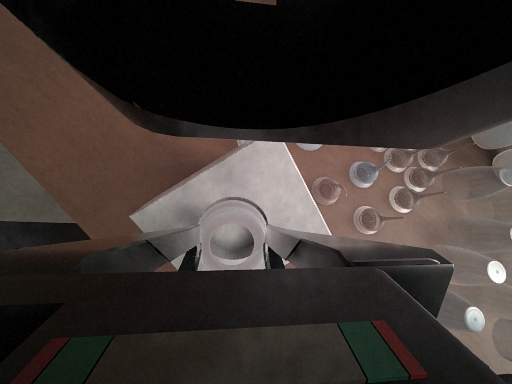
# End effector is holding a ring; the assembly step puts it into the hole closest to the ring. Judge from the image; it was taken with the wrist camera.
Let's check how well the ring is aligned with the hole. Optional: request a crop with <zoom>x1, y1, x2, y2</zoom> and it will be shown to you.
<zoom>170, 150, 290, 270</zoom>
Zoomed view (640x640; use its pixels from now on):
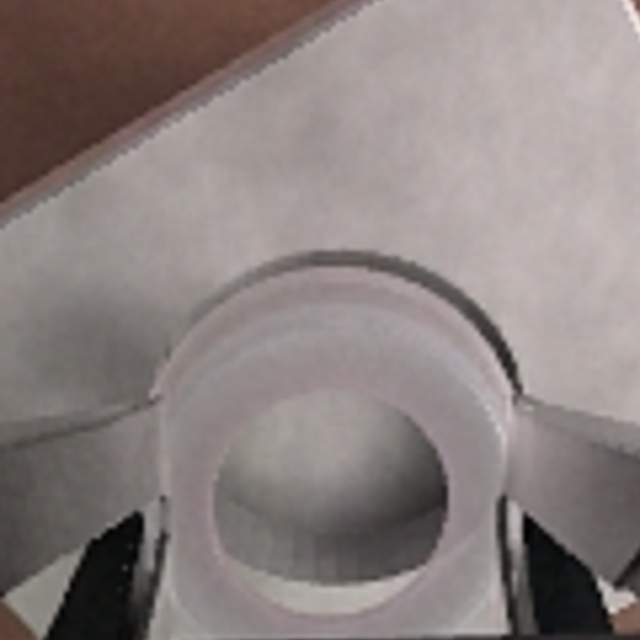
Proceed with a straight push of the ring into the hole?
No. Tilt the ring's back end 13° away from the camera, pivoting on its leading end. Then slide it straight in.
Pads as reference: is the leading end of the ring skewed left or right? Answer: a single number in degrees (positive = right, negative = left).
0
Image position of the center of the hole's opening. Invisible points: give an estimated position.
[340, 426]
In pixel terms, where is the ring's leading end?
[335, 451]
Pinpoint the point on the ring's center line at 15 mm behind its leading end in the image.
[332, 495]
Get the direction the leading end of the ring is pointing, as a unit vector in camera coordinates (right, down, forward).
[-0.10, -0.08, 0.99]
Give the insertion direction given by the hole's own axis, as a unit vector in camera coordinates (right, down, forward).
[-0.08, -0.30, 0.95]
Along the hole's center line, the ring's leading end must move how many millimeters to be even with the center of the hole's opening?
6 mm
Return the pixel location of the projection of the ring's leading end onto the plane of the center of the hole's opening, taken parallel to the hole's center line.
[337, 426]
